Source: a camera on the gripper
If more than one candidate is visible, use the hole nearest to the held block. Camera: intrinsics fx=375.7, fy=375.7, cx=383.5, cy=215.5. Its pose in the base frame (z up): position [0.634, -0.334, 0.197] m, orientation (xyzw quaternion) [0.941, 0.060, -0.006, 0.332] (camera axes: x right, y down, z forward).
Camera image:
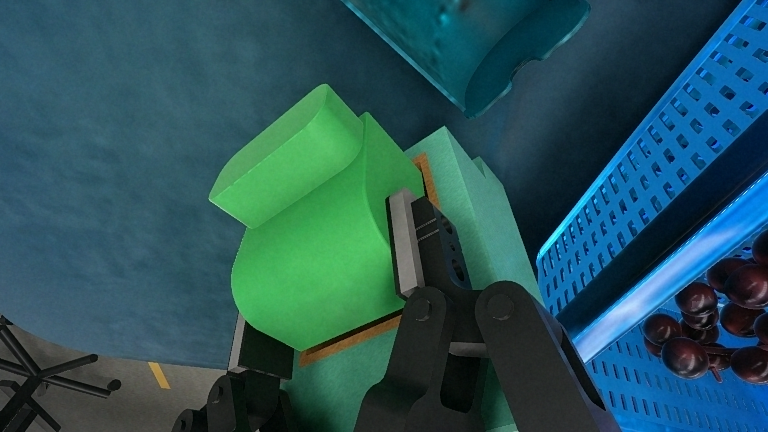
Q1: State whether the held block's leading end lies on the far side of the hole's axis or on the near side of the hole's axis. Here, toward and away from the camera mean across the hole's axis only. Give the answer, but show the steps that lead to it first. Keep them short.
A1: Leading end at (364,256), hole at (366,253)
Gap along the axis ≈ 4.3 mm
Pushed straight in, it lands at (371,260)
Its miss has a component of 8.3 px to the near side
Scale that way ≈ 1.54 px/mm
Offset = 8.3 / 1.54 = 5.4 mm
Answer: Near side

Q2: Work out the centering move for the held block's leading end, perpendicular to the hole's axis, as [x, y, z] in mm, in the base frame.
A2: [-2.4, -0.8, -5.0]

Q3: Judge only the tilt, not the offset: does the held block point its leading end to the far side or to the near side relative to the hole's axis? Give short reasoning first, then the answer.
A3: Leading end at (364,256)
50 mm back along its center line: (269,180)
If it were straight, that would be at (267,191)
The difference has a component of 5.4 px to the far side
At about 1.21 px/mm, that's 5.4 / 1.21 = 4.5 mm
Its rear end leans asin(4.5 / 50) = 5° that way, so its leading end points to the near side
Answer: Near side

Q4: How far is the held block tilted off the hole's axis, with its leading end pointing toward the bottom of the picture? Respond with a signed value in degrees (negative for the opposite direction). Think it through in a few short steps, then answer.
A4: Leading end at (364,256)
50 mm back along its center line: (269,180)
If it were straight, that would be at (267,191)
The difference has a component of 9.7 px toward the top of the picture
At about 3.03 px/mm, that's 9.7 / 3.03 = 3.2 mm
Its rear end leans asin(3.2 / 50) = 4° that way, so its leading end points toward the bottom of the picture
Answer: 4

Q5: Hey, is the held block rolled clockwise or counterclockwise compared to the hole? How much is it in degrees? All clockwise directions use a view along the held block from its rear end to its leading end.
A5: 1 degree clockwise

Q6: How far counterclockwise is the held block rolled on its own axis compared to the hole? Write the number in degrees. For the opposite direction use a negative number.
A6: -1

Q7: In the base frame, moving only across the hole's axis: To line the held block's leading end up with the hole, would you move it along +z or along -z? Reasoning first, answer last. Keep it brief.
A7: Move toward the bottom of the picture ≈ -1.5 mm, along [-0.46, -0.63, 0.63]
Move to the far side ≈ 5.4 mm, along [-0.58, -0.32, -0.75]
z: -1.5 × 0.63 + 5.4 × -0.75 = -5.0 mm
Answer: -z

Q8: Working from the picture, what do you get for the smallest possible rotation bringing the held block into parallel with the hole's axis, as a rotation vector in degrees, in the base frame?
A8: [4, 4, 0]

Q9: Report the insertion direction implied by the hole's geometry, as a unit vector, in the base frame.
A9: [0.67, -0.71, -0.21]
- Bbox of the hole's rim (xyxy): [306, 161, 451, 356]
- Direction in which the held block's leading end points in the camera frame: [0.61, 0.57, 0.55]
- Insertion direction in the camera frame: [0.60, 0.49, 0.63]
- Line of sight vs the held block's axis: 55 degrees
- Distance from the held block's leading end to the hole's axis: 5.6 mm
